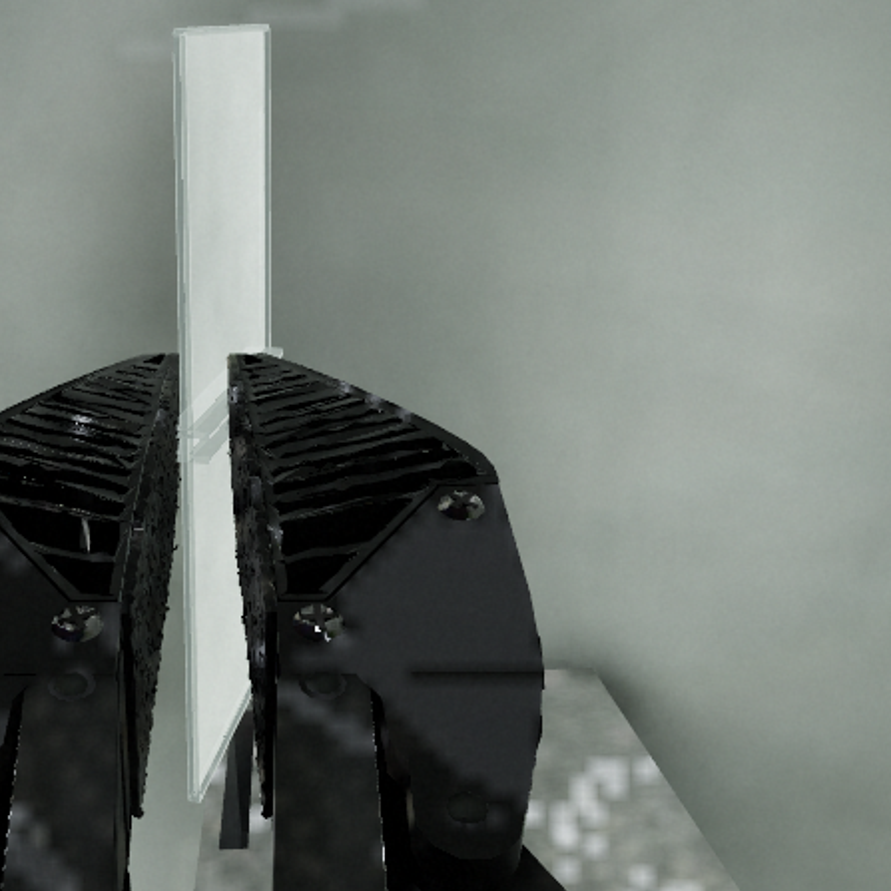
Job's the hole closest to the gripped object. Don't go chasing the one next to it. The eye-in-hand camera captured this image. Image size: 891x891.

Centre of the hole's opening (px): [239, 771]
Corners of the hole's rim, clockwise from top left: [231, 711], [255, 710], [248, 848], [218, 850]
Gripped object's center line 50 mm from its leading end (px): [230, 424]
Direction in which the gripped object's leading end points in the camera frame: [0.01, 0.97, 0.26]
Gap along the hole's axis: 6.0 mm
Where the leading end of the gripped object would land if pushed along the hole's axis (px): [236, 758]

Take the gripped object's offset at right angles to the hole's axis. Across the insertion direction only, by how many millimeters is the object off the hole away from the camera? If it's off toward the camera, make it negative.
+5.1 mm

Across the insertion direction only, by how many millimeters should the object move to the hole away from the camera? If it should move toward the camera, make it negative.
-5.1 mm

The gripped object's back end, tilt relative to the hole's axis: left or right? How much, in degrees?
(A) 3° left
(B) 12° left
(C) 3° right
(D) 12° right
C

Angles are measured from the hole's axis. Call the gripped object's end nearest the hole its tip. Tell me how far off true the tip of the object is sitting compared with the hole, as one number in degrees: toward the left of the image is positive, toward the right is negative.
3°

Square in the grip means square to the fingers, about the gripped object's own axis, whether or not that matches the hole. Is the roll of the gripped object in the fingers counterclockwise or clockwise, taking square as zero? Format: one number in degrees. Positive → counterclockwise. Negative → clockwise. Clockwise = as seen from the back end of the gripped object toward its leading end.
-15

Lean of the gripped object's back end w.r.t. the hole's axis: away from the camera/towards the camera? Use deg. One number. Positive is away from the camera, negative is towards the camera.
-8

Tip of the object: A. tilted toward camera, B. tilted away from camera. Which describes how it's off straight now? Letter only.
B

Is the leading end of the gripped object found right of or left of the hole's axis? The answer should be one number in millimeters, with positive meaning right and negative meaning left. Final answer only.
-0.2

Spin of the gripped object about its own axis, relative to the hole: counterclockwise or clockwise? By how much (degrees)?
Clockwise, 12°
